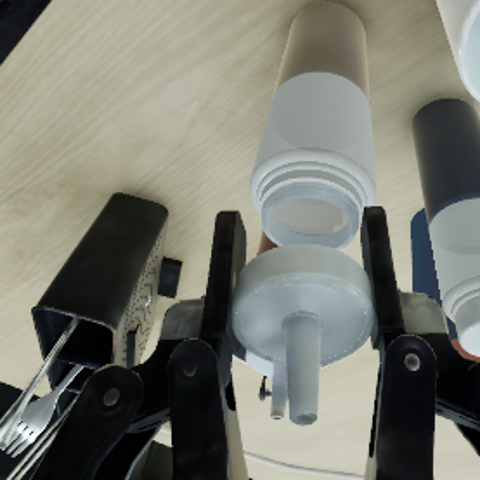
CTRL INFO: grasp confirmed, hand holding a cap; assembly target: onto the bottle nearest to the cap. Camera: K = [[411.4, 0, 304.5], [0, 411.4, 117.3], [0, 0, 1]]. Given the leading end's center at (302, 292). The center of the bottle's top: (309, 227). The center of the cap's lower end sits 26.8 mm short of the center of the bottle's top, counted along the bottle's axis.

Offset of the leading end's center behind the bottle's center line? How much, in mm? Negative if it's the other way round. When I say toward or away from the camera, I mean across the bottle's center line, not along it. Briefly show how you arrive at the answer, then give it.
Leading end at (302, 292), bottle at (309, 227)
Gap along the axis ≈ 26.8 mm
Pushed straight on, it lands at (309, 219)
Its miss has a component of 7.4 px toward the viewer
Scale that way ≈ 1.82 px/mm
Offset = 7.4 / 1.82 = 4.1 mm
Final answer: -4.1
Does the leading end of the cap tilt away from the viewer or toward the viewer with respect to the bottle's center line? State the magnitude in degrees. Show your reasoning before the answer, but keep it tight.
If it were straight, the cap would be seen about 61° from end-on
It's seen about 51° from end-on
Its back end leans 61 - 51 = 10° toward the viewer, so its leading end points away from the viewer
Final answer: Away, 10 degrees
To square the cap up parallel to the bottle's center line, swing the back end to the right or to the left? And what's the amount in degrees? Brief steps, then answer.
Leading end at (302, 292)
30 mm back along its center line: (303, 402)
If it were straight, that would be at (291, 411)
The difference has a component of 10.8 px to the right
At about 4.26 px/mm, that's 10.8 / 4.26 = 2.5 mm
Its back end leans asin(2.5 / 30) = 5° that way, so its leading end points to the left
Final answer: Left, 5 degrees
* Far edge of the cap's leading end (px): (299, 335)
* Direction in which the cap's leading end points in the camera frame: [-0.01, -0.47, 0.88]
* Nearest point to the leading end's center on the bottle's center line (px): (302, 299)
